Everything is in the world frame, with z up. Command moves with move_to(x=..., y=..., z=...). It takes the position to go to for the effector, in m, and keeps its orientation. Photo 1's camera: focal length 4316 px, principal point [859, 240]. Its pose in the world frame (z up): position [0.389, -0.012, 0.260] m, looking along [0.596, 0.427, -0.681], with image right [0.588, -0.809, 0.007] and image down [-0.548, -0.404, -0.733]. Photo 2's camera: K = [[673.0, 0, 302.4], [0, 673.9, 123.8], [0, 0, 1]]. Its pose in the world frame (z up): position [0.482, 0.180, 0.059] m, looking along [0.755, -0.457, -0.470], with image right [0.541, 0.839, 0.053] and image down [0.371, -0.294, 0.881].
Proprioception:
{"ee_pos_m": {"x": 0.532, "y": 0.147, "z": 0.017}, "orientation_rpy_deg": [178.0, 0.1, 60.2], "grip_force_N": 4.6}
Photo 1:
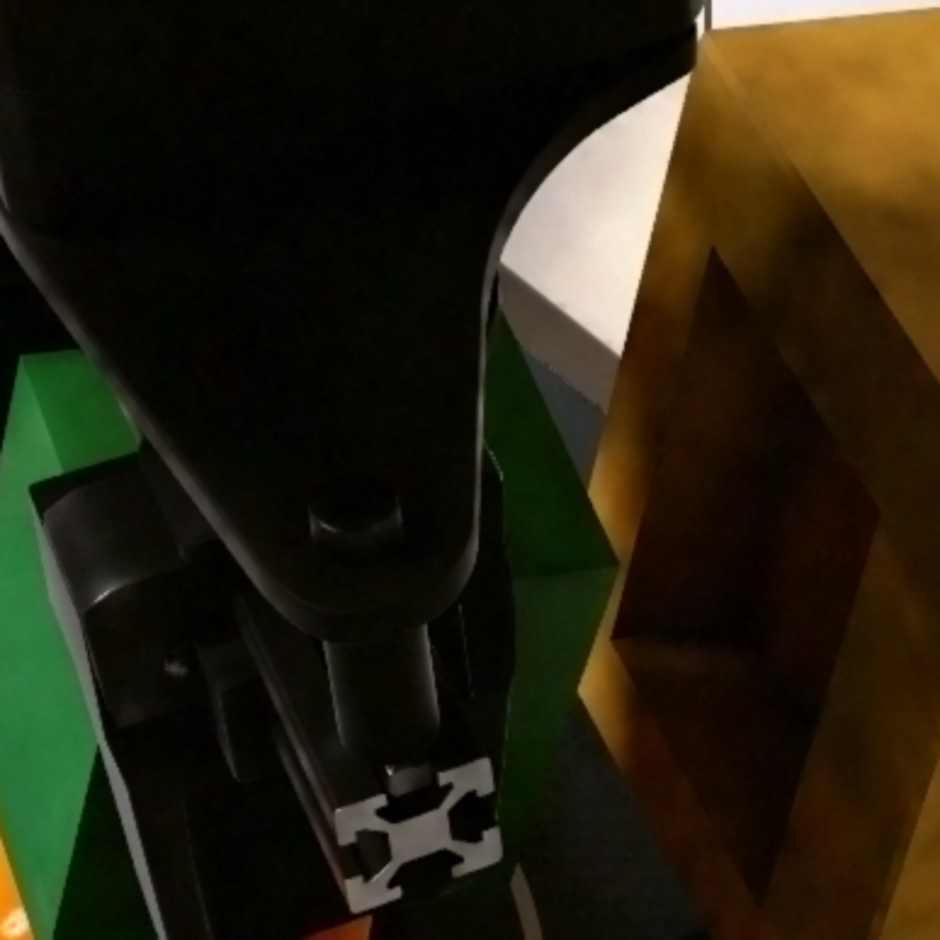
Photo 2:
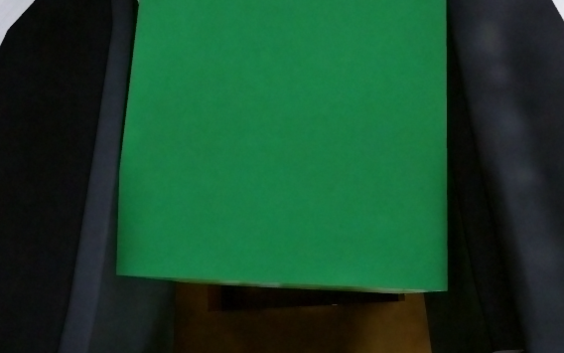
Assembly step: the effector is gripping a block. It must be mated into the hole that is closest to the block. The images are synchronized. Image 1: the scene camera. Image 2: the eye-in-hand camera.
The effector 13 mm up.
move_to(x=0.532, y=0.147, z=0.030)
